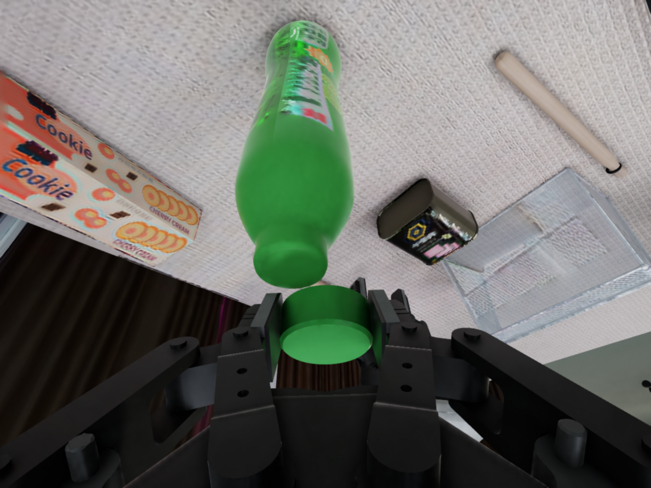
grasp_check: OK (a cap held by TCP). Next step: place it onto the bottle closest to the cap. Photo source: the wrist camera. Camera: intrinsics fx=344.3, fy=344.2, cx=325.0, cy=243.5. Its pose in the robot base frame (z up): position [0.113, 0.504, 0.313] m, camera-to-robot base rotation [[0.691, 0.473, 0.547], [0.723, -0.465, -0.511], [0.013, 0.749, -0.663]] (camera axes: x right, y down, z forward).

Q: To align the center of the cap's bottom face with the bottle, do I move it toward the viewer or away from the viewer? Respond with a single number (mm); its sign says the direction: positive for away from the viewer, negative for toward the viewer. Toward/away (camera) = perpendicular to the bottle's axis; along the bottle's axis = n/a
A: -13.6

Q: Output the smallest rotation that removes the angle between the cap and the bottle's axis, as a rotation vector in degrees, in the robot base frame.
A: [1, 0, 0]

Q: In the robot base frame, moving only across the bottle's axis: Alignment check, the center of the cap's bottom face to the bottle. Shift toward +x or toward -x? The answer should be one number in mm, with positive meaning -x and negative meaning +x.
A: 21.3

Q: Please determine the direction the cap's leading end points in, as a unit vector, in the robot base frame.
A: [0.01, -0.02, -1.00]

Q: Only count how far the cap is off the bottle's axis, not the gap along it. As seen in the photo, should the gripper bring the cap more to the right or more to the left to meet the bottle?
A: It should bring it more to the left.

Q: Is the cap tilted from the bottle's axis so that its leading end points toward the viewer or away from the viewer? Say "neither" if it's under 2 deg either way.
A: neither

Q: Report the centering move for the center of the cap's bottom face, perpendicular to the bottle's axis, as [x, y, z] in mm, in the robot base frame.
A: [-21.3, -1.4, 0.0]
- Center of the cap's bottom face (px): [325, 310]
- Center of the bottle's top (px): [290, 268]
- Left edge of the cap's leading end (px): [281, 310]
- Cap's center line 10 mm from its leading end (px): [325, 330]
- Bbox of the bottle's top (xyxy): [253, 244, 327, 289]
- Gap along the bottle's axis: 13.3 mm
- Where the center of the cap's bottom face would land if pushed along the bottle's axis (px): [325, 286]
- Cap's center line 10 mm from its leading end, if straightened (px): [325, 330]
